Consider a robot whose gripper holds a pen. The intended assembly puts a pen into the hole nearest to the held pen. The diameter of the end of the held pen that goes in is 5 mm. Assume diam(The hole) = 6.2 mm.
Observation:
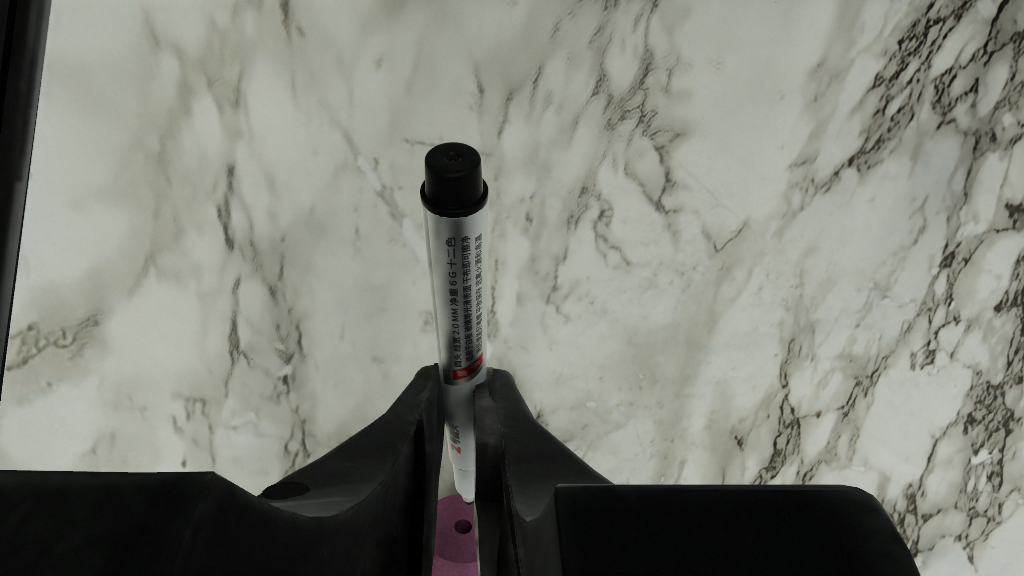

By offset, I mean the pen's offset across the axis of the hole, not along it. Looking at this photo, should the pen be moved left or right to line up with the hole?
It should be moved left.
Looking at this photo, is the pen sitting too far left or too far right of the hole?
It's sitting too far right.
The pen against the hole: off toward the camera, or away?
toward the camera
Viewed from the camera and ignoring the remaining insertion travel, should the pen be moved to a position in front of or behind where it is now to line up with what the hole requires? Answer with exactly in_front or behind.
behind
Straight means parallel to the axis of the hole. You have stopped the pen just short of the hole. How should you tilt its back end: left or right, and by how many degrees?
Right, 3.9°
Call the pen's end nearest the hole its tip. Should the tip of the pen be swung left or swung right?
It should be swung left.
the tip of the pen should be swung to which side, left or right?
left
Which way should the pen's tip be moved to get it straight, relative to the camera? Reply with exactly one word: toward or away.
toward
